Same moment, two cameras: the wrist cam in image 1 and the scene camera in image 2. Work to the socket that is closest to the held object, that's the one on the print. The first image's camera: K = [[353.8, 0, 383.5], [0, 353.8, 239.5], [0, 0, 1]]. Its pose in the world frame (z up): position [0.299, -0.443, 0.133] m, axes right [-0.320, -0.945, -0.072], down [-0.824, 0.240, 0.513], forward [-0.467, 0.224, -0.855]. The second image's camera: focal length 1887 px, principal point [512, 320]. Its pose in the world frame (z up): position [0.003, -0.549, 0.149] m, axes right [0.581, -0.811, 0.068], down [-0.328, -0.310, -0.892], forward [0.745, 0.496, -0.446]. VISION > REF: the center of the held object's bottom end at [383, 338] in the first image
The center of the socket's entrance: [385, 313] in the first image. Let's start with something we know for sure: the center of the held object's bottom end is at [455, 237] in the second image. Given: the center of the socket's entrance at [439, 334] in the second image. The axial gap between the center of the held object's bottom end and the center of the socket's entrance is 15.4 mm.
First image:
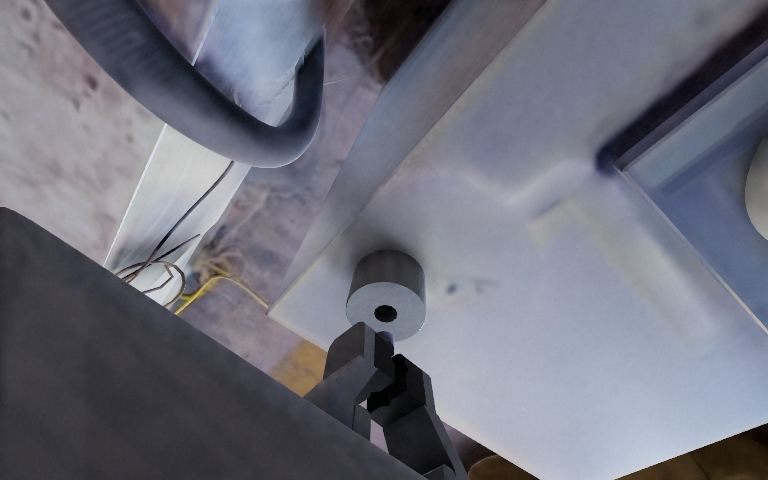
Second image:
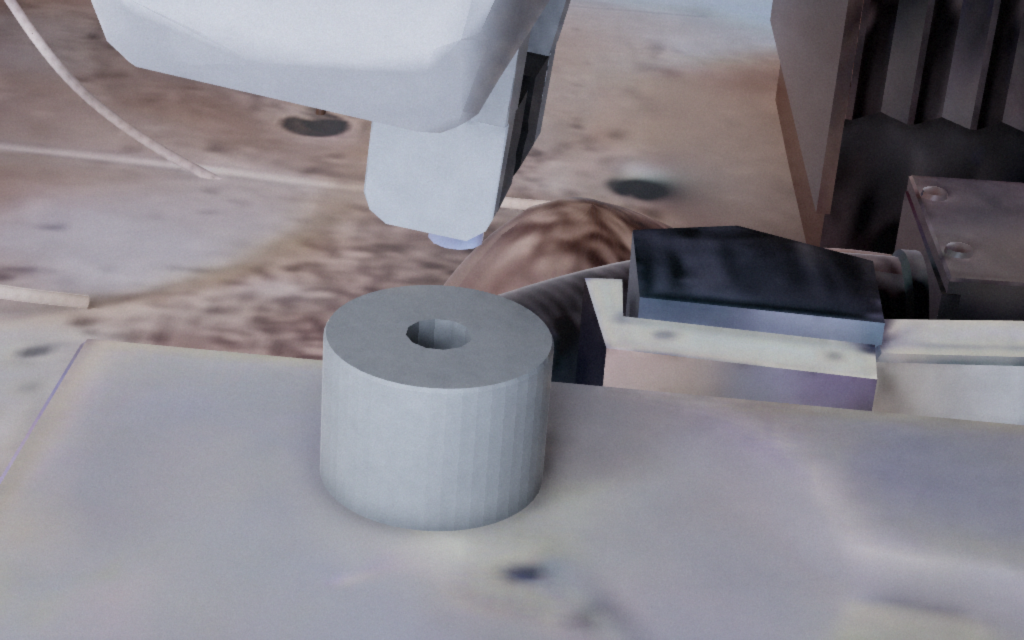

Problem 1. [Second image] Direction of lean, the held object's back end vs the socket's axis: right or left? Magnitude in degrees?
2° right
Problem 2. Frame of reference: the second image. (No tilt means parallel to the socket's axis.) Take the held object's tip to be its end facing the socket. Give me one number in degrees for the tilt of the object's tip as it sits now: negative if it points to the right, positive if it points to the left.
+2°
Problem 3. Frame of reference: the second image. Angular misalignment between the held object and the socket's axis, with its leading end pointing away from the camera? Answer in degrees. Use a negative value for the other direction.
+1
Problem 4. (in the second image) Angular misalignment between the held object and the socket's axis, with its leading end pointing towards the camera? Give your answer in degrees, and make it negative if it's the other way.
-1
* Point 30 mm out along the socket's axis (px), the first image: [379, 373]
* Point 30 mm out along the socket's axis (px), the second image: [450, 144]
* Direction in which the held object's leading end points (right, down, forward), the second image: [-0.10, 0.88, 0.46]
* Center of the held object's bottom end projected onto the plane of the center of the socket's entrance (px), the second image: [450, 332]
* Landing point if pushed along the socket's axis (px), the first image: [386, 310]
